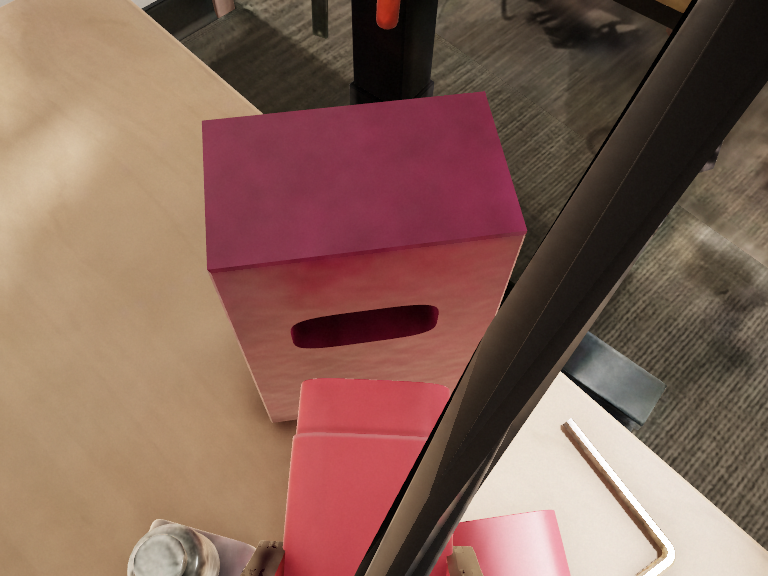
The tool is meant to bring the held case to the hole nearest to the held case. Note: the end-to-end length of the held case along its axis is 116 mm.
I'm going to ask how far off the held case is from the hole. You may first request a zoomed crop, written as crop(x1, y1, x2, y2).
crop(120, 156, 540, 576)
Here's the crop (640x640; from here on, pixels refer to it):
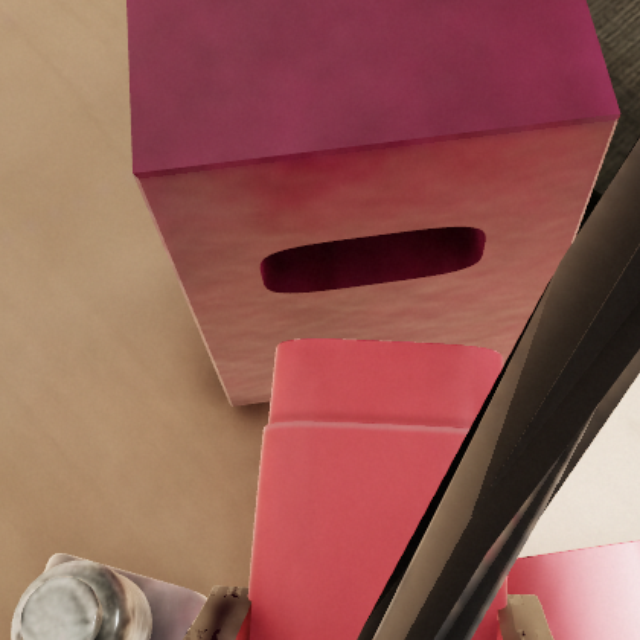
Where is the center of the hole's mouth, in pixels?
(374, 261)
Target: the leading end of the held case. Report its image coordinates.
(389, 359)
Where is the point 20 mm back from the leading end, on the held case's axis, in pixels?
(383, 470)
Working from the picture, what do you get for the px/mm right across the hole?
5.3
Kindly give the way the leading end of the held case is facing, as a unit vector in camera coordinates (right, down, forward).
[0.04, -0.88, 0.47]
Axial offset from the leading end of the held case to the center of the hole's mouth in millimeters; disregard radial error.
19.7 mm
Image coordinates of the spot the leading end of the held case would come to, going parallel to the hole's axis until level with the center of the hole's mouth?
(374, 260)
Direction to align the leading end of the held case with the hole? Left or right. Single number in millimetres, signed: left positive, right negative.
0.0
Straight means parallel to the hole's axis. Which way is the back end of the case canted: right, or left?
It's canted left.
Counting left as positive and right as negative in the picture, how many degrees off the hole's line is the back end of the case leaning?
11.2°
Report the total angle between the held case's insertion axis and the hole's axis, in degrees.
11.2
